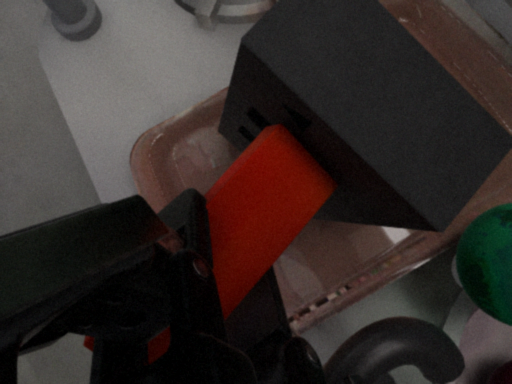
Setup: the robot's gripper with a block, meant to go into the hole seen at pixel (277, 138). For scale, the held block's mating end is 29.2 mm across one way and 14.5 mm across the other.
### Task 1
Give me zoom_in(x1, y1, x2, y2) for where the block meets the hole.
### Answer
zoom_in(180, 30, 460, 310)
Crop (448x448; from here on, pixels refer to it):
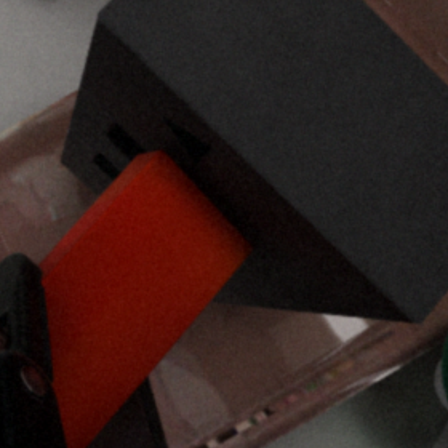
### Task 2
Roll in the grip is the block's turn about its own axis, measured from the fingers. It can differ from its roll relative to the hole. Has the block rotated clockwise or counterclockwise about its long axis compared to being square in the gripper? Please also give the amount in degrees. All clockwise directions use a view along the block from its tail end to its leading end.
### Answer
counterclockwise, 9.5°
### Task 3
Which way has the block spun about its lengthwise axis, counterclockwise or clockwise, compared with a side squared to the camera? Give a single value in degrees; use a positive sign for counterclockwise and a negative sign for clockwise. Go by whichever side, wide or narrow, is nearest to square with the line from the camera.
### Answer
-18.8
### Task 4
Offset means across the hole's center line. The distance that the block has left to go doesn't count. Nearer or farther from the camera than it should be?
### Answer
nearer
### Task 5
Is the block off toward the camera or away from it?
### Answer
toward
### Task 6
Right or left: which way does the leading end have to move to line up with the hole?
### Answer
left
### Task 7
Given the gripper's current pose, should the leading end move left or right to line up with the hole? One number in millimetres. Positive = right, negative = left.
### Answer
-10.5
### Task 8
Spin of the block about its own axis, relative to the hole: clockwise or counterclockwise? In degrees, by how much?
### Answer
clockwise, 12.4°
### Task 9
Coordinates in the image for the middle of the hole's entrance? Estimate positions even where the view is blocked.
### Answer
(156, 172)
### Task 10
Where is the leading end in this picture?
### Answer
(196, 199)
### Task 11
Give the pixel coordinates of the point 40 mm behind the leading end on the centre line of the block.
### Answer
(69, 344)
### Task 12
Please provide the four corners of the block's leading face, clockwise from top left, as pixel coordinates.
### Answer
(137, 152), (162, 148), (257, 248), (224, 242)
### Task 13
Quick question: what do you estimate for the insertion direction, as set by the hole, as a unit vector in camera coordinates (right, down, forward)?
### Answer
[0.67, -0.73, 0.13]
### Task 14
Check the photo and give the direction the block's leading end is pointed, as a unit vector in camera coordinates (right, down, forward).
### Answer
[0.65, -0.74, 0.13]
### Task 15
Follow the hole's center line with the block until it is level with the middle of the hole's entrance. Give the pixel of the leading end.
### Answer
(203, 191)
